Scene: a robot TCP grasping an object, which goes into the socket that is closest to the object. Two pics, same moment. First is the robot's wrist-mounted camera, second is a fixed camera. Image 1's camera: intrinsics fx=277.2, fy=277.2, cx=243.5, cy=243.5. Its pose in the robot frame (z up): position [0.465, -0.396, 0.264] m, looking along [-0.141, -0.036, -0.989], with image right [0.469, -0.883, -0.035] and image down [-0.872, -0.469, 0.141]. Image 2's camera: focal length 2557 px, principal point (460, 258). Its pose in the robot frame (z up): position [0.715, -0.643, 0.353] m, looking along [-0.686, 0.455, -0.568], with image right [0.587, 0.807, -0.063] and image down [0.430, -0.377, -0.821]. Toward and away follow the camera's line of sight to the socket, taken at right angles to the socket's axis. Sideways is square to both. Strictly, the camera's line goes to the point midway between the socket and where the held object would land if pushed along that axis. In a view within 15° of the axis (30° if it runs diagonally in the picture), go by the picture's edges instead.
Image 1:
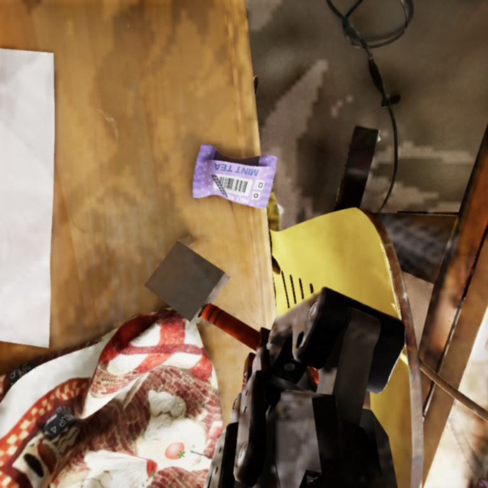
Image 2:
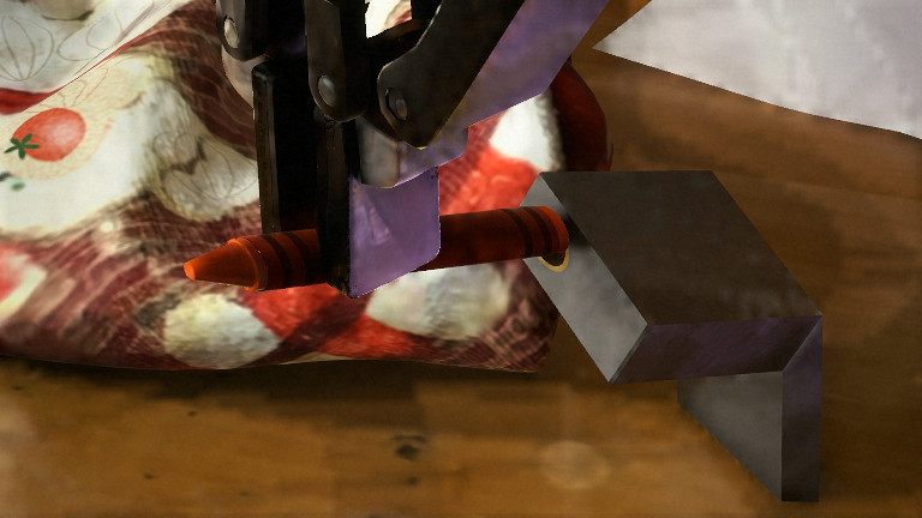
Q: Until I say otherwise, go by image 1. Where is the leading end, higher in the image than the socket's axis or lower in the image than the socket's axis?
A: Higher
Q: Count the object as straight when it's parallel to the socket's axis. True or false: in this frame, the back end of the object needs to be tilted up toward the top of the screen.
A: False
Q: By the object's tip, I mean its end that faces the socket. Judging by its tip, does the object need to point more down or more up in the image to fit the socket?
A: up
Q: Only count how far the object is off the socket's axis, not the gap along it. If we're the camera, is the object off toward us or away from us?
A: toward us
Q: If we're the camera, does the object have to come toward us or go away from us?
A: away from us
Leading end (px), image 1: (205, 309)
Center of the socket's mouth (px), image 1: (203, 310)
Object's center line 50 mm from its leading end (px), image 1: (266, 347)
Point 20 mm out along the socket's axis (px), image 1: (224, 326)
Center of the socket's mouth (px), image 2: (547, 239)
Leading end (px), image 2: (553, 228)
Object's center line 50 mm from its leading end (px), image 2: (360, 250)
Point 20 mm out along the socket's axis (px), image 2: (469, 241)
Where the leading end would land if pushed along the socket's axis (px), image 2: (564, 228)
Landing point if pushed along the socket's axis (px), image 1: (202, 307)
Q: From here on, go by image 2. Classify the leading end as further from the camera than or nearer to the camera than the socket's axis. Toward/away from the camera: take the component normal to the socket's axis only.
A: Nearer
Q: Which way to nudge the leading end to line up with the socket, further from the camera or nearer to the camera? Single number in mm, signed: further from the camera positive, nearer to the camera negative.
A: +5.1
